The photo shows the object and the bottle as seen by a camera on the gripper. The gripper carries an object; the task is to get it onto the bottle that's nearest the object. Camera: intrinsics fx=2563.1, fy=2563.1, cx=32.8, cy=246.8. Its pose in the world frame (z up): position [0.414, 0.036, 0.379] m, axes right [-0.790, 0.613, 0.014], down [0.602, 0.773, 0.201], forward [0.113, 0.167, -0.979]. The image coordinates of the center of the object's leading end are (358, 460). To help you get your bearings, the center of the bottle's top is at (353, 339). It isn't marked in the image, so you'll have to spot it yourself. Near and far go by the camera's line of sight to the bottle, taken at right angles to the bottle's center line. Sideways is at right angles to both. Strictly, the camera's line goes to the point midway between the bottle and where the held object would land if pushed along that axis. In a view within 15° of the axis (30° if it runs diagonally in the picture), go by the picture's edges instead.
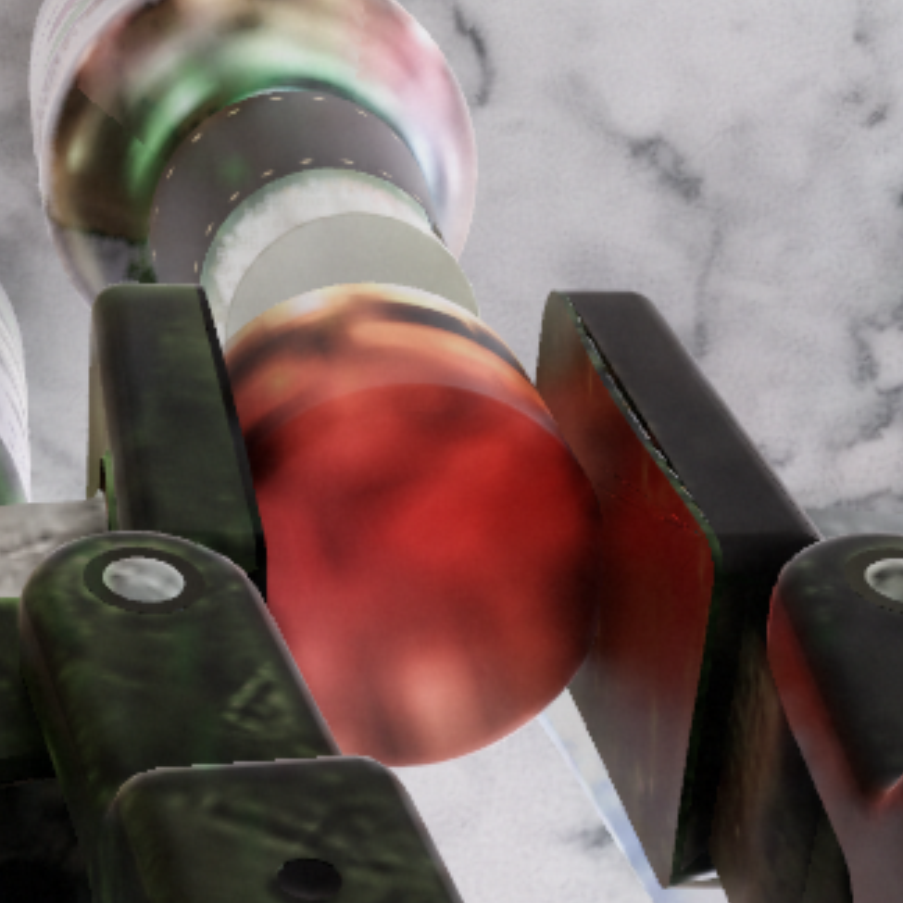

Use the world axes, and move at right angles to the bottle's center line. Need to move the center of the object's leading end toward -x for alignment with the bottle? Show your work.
Move to the right ≈ 3.8 mm, along [-0.99, 0.16, 0.00]
Move away from the viewer ≈ 3.6 mm, along [0.16, 0.99, 0.00]
x: 3.8 × -0.99 + 3.6 × 0.16 = -3.2 mm
Answer: yes

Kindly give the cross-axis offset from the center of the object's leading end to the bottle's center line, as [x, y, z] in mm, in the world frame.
[-3.1, 4.2, 0.0]

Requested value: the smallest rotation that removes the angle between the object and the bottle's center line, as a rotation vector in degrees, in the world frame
[4, -1, 0]

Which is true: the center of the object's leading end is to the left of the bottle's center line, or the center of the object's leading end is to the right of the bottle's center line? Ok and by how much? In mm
3.8 mm left

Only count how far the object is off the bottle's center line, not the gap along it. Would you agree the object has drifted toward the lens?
Yes

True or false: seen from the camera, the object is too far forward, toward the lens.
True

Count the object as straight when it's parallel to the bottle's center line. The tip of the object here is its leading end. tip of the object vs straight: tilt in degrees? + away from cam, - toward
-4°

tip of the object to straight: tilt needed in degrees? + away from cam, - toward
+4°

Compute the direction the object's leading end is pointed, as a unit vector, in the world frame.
[-0.02, -0.07, -1.00]

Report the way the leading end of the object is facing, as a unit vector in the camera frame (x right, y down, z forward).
[-0.04, -0.27, 0.96]

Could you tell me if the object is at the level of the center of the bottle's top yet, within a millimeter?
no

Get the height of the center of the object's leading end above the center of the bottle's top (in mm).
39.6

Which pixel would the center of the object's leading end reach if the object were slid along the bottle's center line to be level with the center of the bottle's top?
(292, 323)

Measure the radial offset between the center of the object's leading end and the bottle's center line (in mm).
5.2
